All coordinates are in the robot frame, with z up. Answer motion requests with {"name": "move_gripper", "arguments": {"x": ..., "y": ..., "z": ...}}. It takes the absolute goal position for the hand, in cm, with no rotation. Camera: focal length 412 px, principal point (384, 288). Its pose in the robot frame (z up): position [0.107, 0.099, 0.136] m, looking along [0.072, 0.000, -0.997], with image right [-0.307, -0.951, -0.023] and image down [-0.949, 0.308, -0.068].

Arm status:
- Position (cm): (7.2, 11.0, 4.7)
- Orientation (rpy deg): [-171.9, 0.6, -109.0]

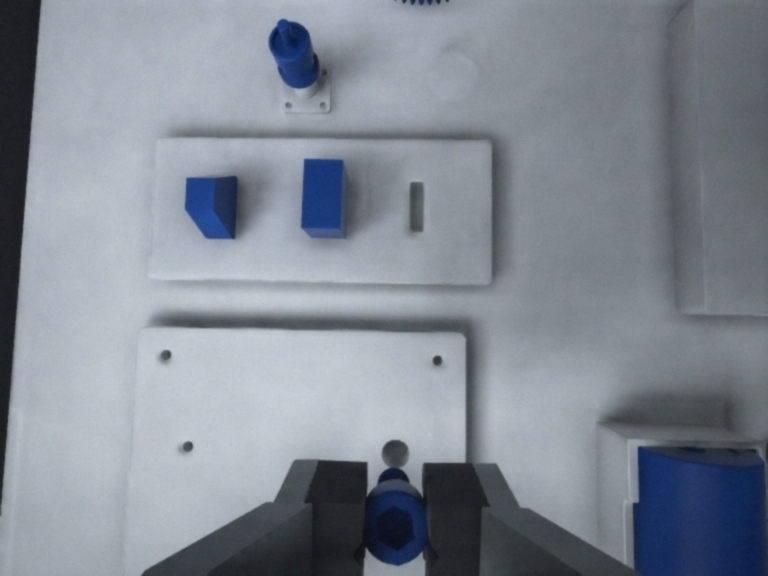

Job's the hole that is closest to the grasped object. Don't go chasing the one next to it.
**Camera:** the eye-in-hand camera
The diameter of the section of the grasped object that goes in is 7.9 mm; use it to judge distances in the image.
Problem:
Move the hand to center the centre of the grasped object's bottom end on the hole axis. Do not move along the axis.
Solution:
{"name": "move_gripper", "arguments": {"x": 6.8, "y": 11.0, "z": 4.7}}
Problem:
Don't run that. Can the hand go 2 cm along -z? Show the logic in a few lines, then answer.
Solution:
Now at (7.2, 11.0, 4.7)
Move by (0.0, 0.0, -2.0)
x: 7.2 + 0.0 = 7.2
y: 11.0 + 0.0 = 11.0
z: 4.7 - 2.0 = 2.7
=> {"name": "move_gripper", "arguments": {"x": 7.2, "y": 11.0, "z": 2.7}}
